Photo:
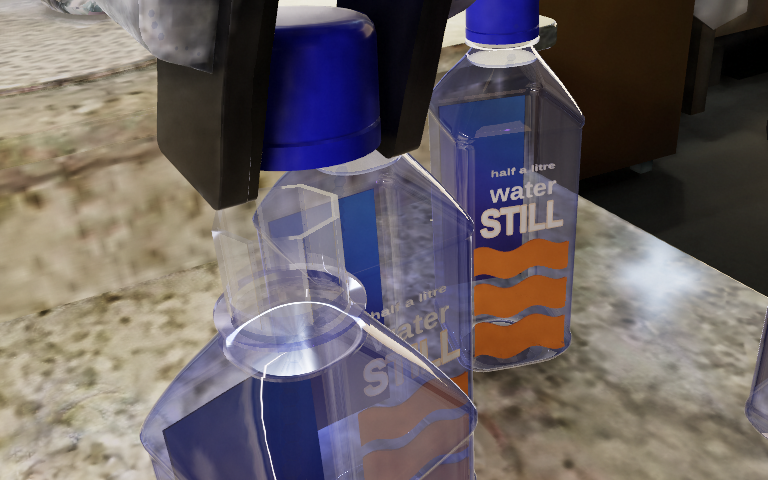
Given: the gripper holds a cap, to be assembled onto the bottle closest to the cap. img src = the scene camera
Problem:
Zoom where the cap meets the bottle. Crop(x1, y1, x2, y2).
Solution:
crop(130, 0, 500, 370)
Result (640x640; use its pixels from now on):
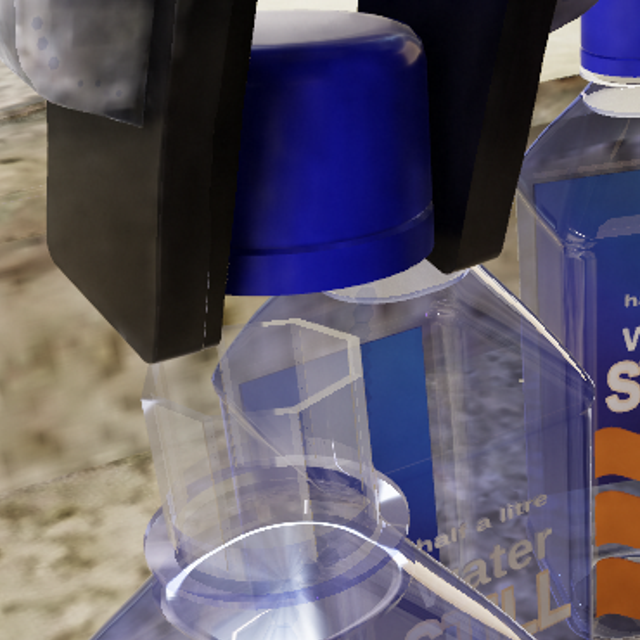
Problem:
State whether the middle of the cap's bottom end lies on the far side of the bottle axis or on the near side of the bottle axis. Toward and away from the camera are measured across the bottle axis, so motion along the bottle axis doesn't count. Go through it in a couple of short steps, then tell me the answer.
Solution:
Bottom at (284, 246), bottle at (253, 366)
Gap along the axis ≈ 15.6 mm
Pushed straight on, it lands at (301, 377)
Its miss has a component of 17.4 px to the near side
Scale that way ≈ 3.92 px/mm
Offset = 17.4 / 3.92 = 4.4 mm
Final answer: near side
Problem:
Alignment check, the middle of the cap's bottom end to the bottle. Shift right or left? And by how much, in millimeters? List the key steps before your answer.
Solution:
Bottom at (284, 246), bottle at (253, 366)
Gap along the axis ≈ 15.6 mm
Pushed straight on, it lands at (301, 377)
Its miss has a component of 45.7 px right
Scale that way ≈ 8.98 px/mm
Offset = 45.7 / 8.98 = 5.1 mm
Final answer: left, 5.1 mm
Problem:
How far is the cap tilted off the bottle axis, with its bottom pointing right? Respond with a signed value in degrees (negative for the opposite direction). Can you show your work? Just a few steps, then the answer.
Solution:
Bottom at (284, 246)
20 mm back along its center line: (270, 52)
If it were straight, that would be at (259, 55)
The difference has a component of 11.0 px right
At about 10.18 px/mm, that's 11.0 / 10.18 = 1.1 mm
Its top leans asin(1.1 / 20) = 3° that way, so its bottom points left
Final answer: -3
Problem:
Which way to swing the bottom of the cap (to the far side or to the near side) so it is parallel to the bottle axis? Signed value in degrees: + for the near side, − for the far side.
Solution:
-4
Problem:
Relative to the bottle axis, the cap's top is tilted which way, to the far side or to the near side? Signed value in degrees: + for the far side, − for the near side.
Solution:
4
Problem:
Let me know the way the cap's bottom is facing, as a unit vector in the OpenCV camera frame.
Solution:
[0.02, 0.91, 0.41]
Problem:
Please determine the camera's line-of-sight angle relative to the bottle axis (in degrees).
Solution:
64 degrees
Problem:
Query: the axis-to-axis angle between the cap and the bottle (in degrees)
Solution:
5 degrees
